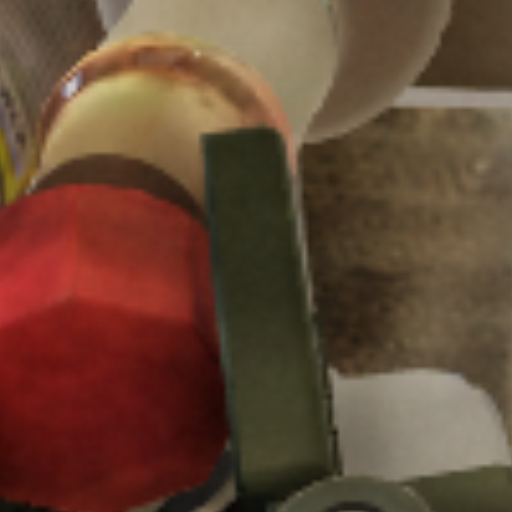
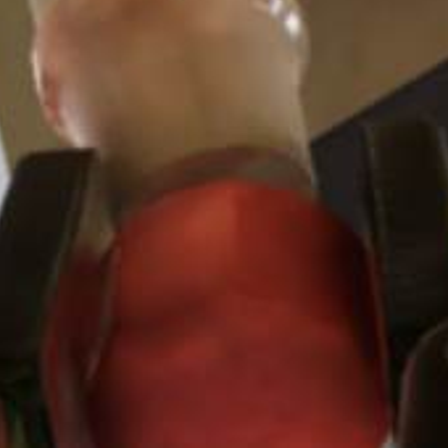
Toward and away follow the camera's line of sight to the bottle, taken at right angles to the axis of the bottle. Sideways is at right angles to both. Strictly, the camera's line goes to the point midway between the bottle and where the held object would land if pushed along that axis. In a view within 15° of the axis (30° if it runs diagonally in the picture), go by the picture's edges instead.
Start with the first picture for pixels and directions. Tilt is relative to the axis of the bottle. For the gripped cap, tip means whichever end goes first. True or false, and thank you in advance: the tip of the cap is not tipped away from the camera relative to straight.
True

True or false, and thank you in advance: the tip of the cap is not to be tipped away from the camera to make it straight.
False

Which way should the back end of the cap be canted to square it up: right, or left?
It should be canted left.

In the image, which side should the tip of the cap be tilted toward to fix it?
Right

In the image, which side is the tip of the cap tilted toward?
Left
